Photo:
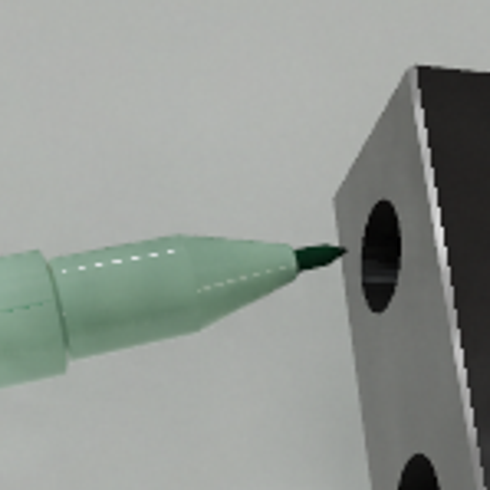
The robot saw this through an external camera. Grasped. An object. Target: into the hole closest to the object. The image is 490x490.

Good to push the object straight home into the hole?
No. Tilt the object's tail end 15° up in the image and 3° towards the camera, pivoting on its leading end. Move the object 4.7 mm away from the camera. Then push it straight in.
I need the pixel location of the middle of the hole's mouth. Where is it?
(380,256)
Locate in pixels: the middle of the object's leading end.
(350,249)
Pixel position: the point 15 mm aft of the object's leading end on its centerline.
(175,286)
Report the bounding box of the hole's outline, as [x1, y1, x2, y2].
[360, 199, 401, 313]
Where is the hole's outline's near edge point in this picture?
(400,257)
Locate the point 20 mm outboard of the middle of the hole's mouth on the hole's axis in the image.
(153,241)
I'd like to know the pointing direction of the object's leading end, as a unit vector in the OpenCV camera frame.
[0.93, -0.21, 0.29]
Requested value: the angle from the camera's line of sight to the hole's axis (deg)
70
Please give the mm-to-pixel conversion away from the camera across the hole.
4.0
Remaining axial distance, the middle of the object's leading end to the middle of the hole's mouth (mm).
4.4 mm
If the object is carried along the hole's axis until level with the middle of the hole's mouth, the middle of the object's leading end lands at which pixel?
(399,252)
